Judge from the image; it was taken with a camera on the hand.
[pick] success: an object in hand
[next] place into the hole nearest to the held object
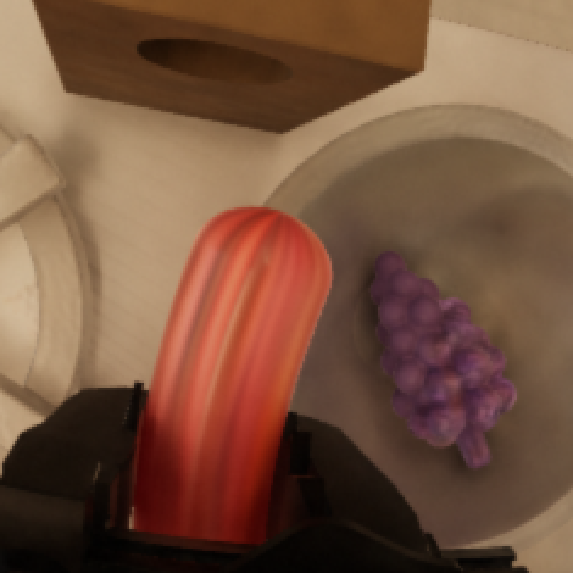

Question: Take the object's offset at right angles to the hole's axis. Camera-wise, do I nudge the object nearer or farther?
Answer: farther

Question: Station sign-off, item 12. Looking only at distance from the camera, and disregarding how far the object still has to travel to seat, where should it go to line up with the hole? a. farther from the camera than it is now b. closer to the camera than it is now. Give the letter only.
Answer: a

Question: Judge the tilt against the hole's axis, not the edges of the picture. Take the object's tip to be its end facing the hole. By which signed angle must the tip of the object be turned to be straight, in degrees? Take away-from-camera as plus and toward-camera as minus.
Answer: +5°

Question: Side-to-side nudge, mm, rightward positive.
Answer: -13.6 mm

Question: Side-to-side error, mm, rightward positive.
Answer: 13.6 mm
